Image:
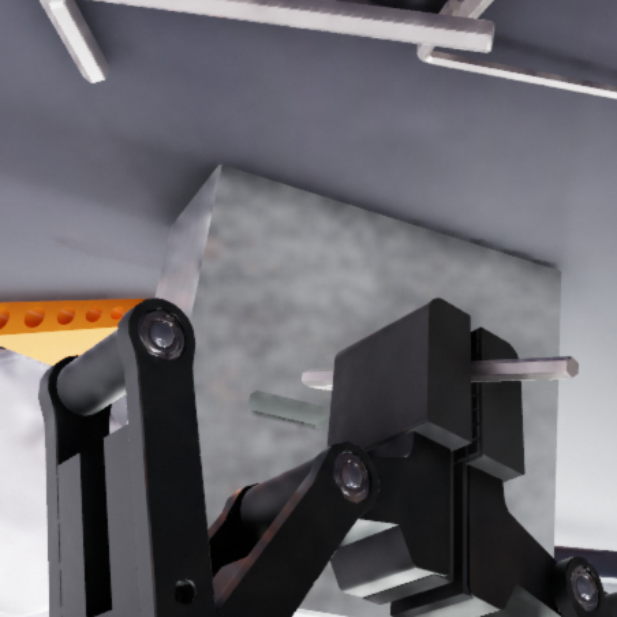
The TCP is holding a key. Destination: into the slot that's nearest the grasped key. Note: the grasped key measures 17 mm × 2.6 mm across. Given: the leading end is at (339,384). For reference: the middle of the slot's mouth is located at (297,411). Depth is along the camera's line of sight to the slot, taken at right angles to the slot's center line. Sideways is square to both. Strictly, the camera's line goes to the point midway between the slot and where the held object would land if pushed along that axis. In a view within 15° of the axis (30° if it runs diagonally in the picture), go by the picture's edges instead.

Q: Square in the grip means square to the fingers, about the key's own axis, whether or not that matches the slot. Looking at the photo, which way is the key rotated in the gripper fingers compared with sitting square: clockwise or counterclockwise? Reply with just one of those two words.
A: counterclockwise
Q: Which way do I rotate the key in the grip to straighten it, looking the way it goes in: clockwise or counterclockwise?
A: clockwise
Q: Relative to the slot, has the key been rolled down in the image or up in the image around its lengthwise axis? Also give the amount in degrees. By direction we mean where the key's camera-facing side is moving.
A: down, 8°
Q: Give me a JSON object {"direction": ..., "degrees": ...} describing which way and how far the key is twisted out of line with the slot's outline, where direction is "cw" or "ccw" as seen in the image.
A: {"direction": "ccw", "degrees": 8}
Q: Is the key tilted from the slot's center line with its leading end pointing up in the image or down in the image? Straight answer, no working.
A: up
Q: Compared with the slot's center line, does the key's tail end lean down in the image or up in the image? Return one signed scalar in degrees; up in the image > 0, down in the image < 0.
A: -15
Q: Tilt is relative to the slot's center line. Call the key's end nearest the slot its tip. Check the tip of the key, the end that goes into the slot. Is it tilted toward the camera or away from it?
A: Toward the camera
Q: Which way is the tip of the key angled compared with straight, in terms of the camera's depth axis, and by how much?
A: Toward the camera, 5°
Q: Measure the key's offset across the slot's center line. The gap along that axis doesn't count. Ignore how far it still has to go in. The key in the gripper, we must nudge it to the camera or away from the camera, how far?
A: Away from the camera, 3 mm.
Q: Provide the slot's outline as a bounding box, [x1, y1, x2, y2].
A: [246, 388, 345, 434]
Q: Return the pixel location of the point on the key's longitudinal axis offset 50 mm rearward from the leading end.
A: (581,377)
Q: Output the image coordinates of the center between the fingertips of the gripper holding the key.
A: (426,332)
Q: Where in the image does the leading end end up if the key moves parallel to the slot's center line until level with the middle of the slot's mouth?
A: (282,415)
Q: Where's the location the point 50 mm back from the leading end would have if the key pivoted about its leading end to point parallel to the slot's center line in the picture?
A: (510,290)
